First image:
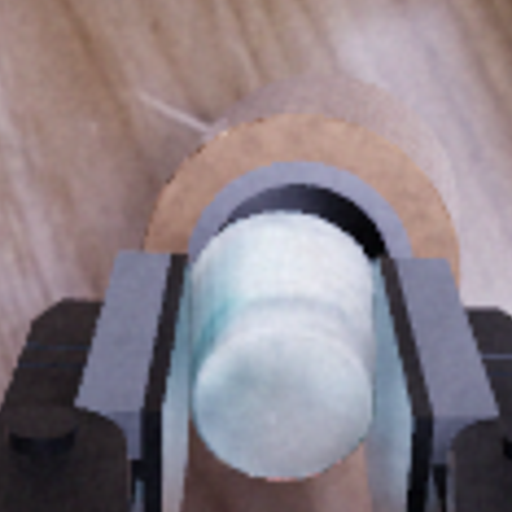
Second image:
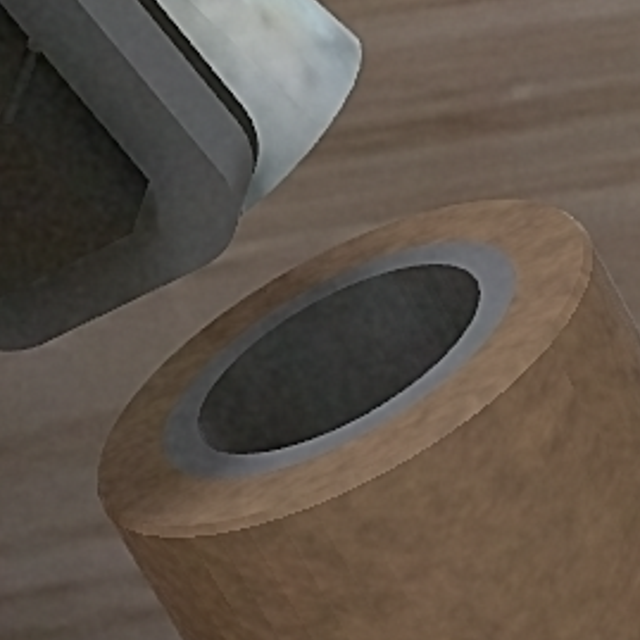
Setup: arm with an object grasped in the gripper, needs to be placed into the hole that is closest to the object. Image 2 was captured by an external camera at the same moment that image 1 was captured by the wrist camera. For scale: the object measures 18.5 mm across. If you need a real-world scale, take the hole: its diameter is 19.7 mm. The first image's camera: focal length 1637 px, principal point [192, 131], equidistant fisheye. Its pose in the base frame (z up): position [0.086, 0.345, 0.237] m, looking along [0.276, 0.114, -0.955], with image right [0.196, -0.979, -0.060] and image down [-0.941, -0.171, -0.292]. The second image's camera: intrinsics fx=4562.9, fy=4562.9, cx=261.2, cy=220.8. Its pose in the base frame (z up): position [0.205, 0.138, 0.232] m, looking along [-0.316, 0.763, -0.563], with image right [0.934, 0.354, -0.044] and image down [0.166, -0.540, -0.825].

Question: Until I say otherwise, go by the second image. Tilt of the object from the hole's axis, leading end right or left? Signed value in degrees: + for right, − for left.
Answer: 14
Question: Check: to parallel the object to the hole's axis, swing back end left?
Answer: No
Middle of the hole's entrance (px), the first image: [299, 274]
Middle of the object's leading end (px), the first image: [282, 297]
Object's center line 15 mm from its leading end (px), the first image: [282, 378]
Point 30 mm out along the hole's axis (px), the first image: [271, 359]
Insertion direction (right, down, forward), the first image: [0.15, -0.17, 0.97]
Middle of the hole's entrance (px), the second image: [337, 357]
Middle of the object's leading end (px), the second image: [247, 144]
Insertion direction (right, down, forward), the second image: [0.46, 0.81, 0.35]
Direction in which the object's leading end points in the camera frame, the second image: [0.67, 0.67, 0.33]
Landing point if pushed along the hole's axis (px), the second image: [361, 346]
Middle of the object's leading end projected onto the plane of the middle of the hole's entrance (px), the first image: [295, 259]
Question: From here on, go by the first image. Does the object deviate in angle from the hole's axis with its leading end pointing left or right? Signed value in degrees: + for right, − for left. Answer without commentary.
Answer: -9
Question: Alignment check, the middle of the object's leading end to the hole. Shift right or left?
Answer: Right
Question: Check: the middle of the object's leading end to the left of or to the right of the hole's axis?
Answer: Left
